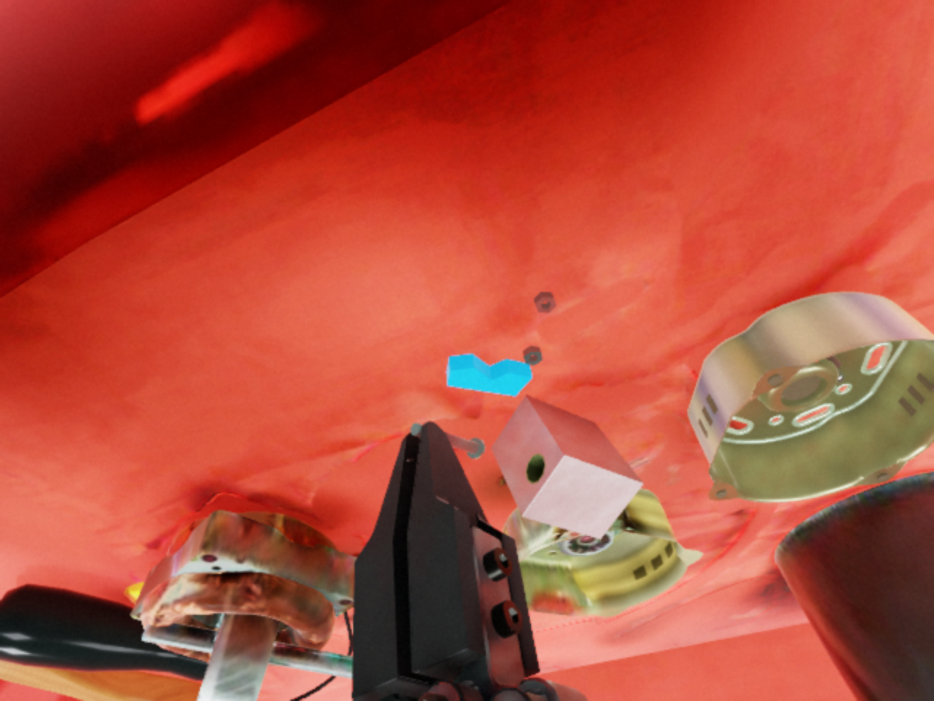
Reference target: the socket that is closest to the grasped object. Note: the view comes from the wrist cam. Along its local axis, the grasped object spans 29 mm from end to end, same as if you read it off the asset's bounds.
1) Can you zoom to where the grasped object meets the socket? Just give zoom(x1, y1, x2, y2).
zoom(420, 380, 590, 550)
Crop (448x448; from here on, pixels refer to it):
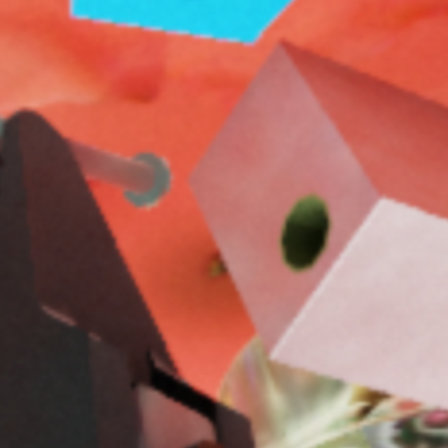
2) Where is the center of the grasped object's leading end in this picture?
[155, 183]
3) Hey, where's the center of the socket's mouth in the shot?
[304, 233]
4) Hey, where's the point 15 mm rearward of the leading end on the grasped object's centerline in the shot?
[73, 157]
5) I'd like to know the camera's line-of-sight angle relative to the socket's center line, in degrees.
55°
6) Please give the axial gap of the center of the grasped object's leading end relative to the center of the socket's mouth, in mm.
23.5 mm
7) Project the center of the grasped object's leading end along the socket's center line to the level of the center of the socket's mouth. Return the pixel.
[318, 237]
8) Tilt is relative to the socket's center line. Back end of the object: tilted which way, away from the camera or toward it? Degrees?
Toward the camera, 24°
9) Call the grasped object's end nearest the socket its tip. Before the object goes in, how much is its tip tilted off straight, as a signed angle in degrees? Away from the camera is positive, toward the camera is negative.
+24°
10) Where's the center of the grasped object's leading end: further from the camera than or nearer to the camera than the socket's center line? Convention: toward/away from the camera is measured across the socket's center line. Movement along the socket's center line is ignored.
Nearer
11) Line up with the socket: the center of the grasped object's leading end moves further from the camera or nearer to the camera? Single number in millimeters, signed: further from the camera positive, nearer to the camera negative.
+3.0
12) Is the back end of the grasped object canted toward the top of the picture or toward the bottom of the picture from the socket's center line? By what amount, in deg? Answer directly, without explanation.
Down, 1°
